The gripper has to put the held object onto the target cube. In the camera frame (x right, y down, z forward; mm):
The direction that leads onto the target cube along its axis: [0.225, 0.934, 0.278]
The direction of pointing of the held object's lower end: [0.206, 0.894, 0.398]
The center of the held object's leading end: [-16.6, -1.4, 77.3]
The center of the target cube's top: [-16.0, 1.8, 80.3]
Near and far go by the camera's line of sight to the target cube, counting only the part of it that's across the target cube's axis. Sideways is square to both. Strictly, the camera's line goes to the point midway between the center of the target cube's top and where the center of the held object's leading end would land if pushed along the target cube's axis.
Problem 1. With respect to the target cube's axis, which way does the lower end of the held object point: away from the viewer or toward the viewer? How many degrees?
7° away
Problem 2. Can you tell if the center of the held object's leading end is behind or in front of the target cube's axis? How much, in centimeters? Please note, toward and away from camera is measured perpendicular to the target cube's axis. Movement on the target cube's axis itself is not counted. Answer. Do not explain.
0.2 cm in front
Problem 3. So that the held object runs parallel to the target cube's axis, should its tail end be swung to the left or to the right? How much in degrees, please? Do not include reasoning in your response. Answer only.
1° right
